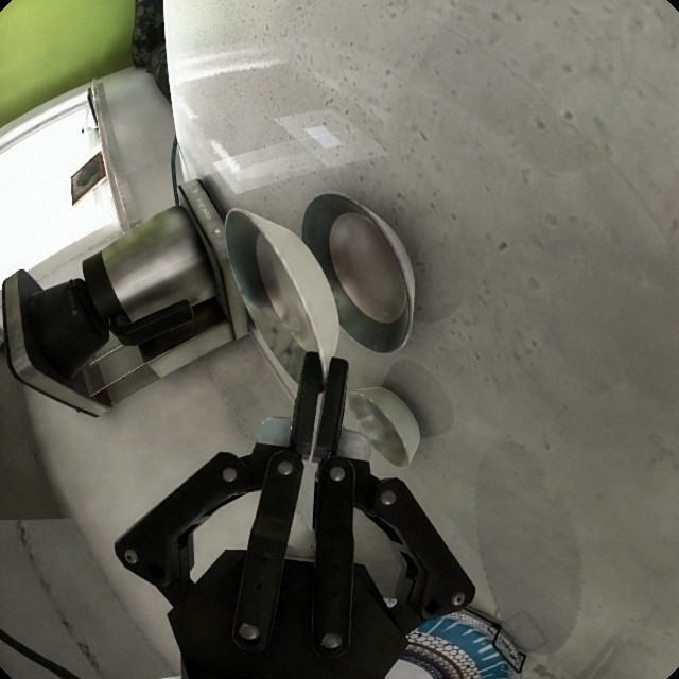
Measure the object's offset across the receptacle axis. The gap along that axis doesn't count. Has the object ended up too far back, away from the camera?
No

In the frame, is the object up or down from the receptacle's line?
It's up from the line in the frame.

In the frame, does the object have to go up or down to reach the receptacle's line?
It has to go down in the frame.
